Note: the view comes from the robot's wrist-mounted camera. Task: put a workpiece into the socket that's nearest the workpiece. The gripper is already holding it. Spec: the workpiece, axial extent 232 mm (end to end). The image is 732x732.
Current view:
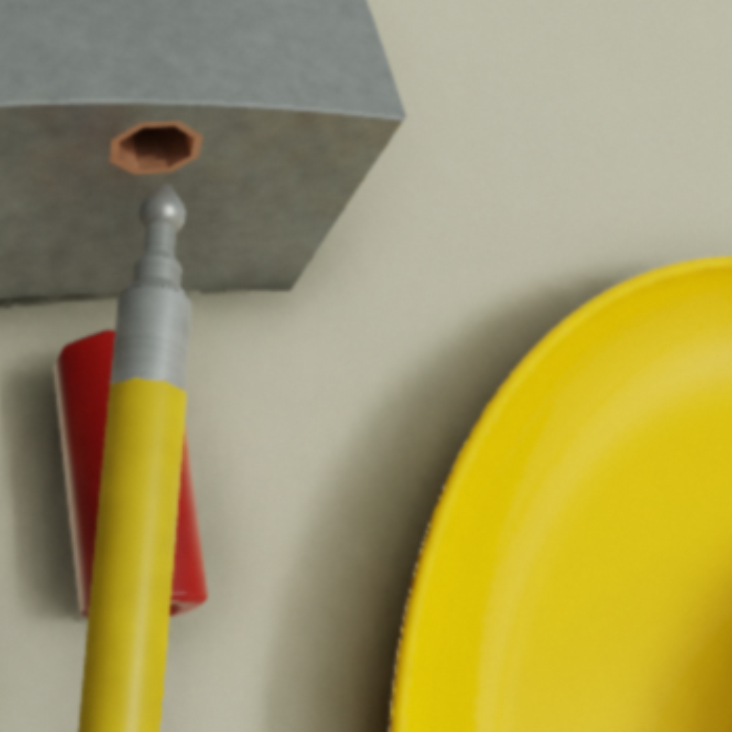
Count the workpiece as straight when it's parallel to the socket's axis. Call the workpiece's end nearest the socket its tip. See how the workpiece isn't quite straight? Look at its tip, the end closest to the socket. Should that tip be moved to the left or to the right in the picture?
Left
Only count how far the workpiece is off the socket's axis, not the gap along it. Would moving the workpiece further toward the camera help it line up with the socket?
No
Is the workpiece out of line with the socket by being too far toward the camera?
Yes
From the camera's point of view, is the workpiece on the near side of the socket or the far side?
The near side.
